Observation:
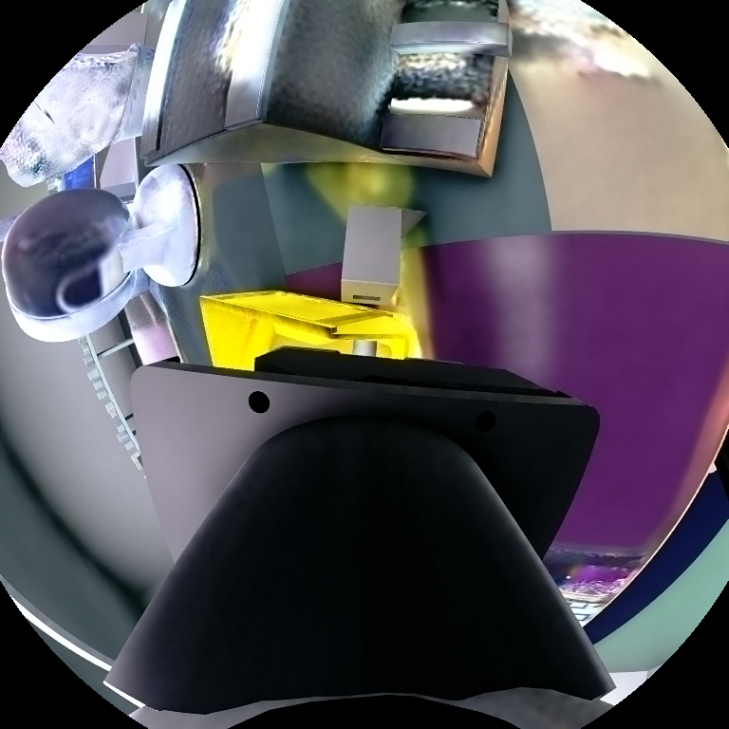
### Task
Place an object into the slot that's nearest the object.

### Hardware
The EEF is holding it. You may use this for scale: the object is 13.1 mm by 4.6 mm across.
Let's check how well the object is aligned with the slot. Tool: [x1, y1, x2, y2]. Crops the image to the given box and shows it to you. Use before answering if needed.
[330, 270, 430, 370]
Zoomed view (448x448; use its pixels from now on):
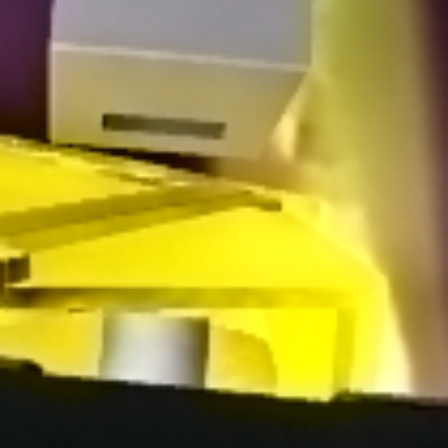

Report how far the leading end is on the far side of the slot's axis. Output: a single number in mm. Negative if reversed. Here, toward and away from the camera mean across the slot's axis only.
4

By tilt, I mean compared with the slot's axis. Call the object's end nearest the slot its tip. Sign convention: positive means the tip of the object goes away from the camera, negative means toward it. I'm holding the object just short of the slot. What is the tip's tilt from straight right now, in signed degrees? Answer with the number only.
7

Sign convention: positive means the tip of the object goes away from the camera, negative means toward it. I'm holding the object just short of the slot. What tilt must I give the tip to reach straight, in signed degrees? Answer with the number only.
-7
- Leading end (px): (157,319)
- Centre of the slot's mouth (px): (165,126)
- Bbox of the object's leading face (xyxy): [103, 310, 211, 329]
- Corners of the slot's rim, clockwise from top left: (103,112), (231,123), (224,139), (100,129)
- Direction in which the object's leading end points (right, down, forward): [0.08, -0.97, 0.21]
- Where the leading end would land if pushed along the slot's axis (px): (169,136)
